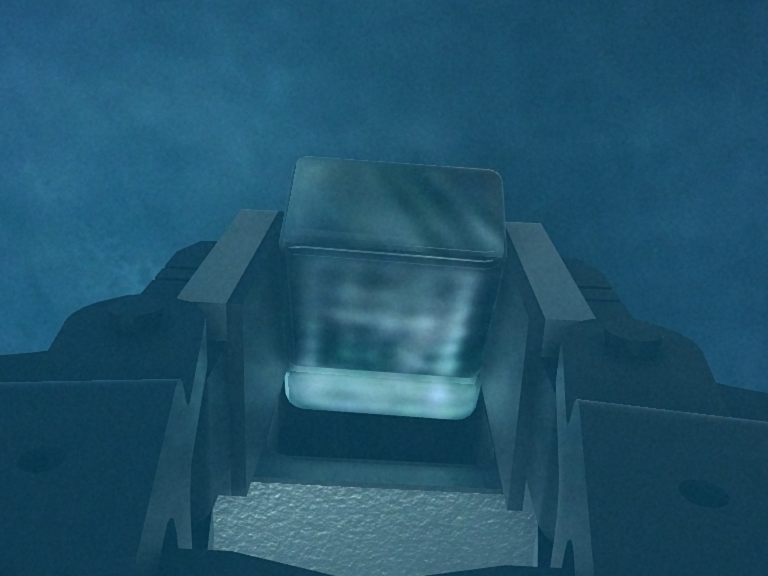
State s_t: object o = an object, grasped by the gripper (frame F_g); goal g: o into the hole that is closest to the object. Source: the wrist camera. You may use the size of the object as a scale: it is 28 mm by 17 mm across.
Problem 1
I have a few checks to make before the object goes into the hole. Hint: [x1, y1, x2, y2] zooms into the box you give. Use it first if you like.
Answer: [160, 80, 600, 520]
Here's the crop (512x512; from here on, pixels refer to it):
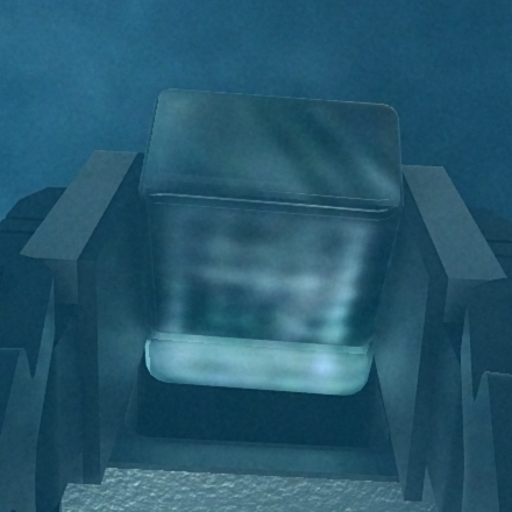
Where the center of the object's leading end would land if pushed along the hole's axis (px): [256, 381]
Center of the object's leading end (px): [258, 342]
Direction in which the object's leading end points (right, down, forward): [-0.05, 0.65, 0.76]
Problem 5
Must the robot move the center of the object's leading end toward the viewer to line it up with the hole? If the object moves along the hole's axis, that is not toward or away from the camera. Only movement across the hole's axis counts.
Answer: Yes
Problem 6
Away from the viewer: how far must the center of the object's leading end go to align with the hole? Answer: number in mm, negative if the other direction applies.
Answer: -4
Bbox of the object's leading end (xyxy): [147, 287, 362, 403]
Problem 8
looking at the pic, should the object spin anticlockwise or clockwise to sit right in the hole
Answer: anticlockwise
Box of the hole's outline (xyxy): [120, 352, 393, 449]
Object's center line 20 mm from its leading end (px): [266, 243]
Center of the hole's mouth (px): [257, 397]
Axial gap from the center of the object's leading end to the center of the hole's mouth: 6 mm
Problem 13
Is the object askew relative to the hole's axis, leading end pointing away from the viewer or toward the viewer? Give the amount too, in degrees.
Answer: 29° away
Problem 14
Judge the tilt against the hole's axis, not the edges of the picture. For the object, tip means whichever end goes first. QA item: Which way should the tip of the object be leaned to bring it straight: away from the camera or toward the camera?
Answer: The tip should be leaned 29° toward the camera.
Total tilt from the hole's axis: 29°
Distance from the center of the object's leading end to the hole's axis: 4 mm
